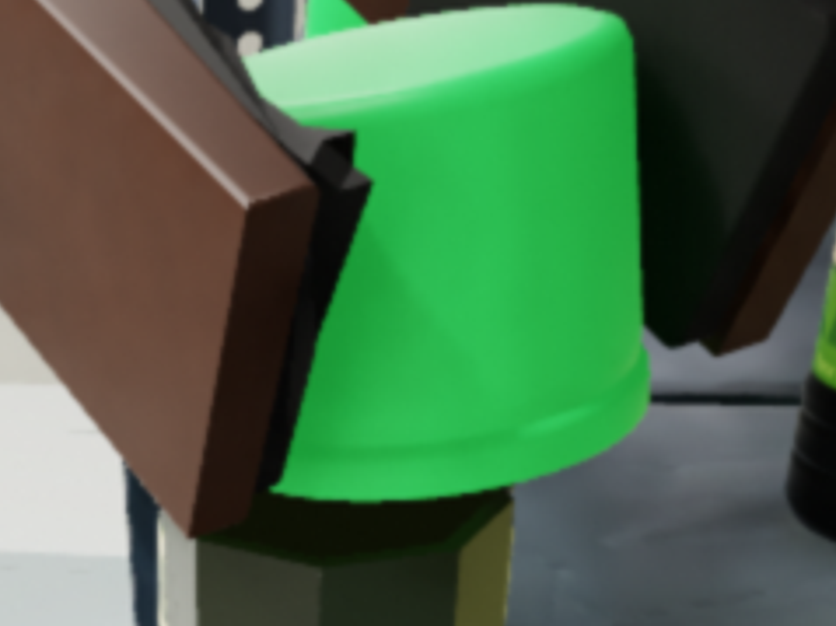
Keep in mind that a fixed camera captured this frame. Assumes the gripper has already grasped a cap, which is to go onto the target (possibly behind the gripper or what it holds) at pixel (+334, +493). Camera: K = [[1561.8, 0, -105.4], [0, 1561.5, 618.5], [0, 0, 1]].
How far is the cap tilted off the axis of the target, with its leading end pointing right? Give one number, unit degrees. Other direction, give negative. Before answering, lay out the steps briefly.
Leading end at (414, 415)
20 mm back along its center line: (395, 132)
If it were straight, that would be at (433, 128)
The difference has a component of 38.2 px left
At about 15.98 px/mm, that's 38.2 / 15.98 = 2.4 mm
Its top leans asin(2.4 / 20) = 7° that way, so its leading end points right
Answer: 7
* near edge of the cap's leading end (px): (415, 501)
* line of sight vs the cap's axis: 69°
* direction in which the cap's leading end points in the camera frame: [0.21, 0.88, 0.43]
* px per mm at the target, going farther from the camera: 5.5
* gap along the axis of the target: 5.9 mm
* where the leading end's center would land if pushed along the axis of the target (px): (409, 490)
